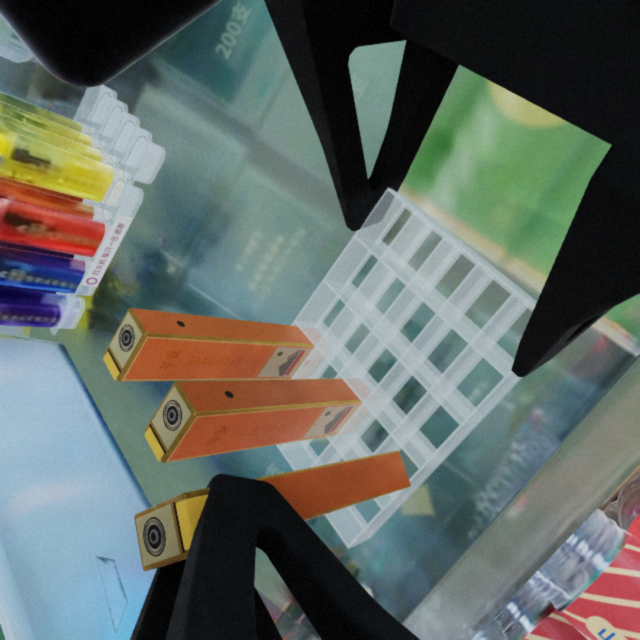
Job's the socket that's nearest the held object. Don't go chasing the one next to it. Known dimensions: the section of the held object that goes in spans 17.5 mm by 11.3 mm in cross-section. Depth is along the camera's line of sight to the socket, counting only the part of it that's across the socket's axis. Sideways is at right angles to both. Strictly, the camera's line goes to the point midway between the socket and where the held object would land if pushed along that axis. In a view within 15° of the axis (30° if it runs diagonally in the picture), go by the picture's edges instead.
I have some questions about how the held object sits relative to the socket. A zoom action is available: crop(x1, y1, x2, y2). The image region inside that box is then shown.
crop(250, 360, 450, 560)
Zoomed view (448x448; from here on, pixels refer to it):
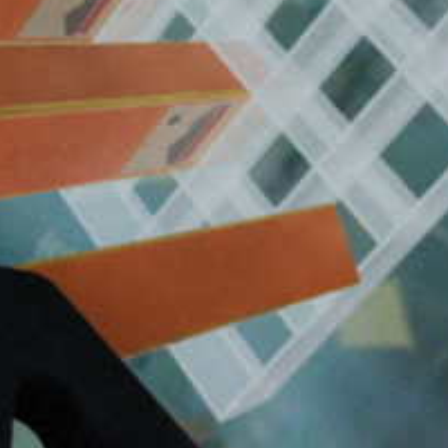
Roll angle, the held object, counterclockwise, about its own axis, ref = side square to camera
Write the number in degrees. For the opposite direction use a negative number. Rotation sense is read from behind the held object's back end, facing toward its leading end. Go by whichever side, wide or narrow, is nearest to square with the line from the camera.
4
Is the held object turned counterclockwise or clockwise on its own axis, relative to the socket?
clockwise
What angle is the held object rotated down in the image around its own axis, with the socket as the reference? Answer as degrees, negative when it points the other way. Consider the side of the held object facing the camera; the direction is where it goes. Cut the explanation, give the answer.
24
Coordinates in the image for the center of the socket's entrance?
[306, 251]
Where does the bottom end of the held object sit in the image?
[298, 259]
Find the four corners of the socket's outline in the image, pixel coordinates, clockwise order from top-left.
[315, 171], [377, 244], [297, 331], [240, 257]
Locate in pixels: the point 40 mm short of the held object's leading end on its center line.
[112, 307]
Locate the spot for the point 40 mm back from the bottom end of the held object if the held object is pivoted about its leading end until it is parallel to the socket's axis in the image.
[117, 314]
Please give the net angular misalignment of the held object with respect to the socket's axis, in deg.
1 degree
